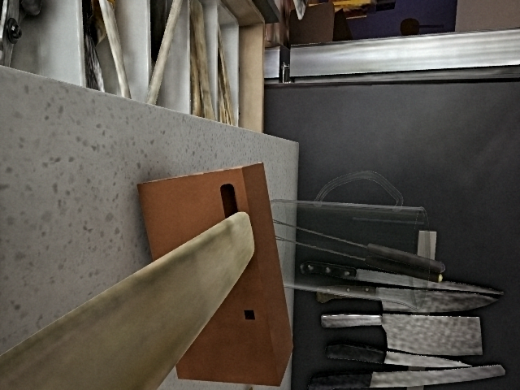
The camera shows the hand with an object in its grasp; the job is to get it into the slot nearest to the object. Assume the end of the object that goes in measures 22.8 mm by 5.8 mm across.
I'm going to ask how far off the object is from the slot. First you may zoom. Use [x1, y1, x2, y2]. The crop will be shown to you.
[90, 130, 340, 380]
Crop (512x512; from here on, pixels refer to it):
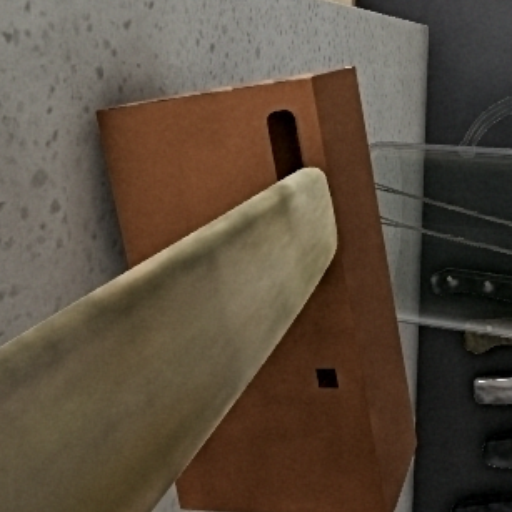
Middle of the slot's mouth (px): (287, 156)
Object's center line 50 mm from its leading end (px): (256, 271)
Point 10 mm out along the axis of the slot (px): (272, 164)
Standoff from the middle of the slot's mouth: 0.0160 m
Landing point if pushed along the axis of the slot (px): (343, 190)
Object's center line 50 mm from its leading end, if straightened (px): (225, 284)
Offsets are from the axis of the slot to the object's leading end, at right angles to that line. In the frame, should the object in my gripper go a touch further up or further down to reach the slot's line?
up
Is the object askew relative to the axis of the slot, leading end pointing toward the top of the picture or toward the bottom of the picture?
Down
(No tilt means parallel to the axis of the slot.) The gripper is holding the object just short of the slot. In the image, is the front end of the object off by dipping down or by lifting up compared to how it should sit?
down
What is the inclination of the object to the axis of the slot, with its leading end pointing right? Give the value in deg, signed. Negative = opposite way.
-7
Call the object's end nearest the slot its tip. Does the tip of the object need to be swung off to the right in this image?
Yes.
